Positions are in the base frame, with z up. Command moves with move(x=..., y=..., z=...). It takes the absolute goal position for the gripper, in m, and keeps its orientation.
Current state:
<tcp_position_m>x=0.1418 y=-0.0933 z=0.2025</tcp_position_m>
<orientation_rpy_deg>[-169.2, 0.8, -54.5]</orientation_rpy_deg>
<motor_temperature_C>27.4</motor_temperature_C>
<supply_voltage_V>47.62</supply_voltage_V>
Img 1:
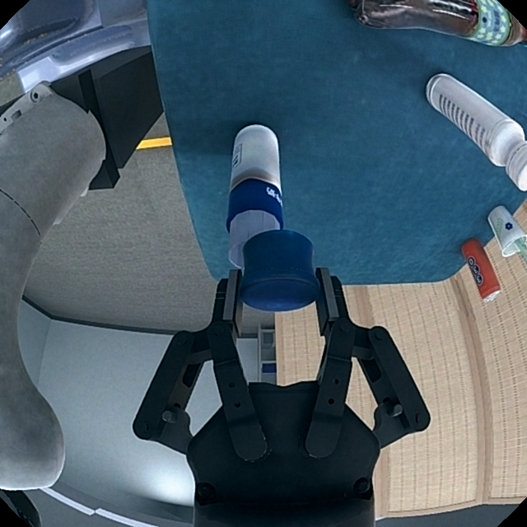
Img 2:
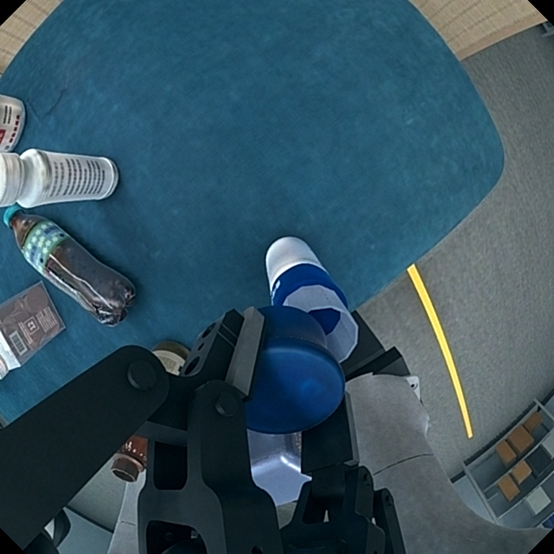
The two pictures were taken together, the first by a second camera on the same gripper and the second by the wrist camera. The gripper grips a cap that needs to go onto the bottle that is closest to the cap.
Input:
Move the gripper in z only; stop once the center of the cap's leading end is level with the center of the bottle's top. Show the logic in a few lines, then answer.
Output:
Now at x=0.1418 y=-0.0933 z=0.2025
Move by x=0.0000 y=0.0000 z=-0.0086
x: 0.1418 + 0.0000 = 0.1418
y: -0.0933 + 0.0000 = -0.0933
z: 0.2025 - 0.0086 = 0.1939
So: move(x=0.1418, y=-0.0933, z=0.1939)
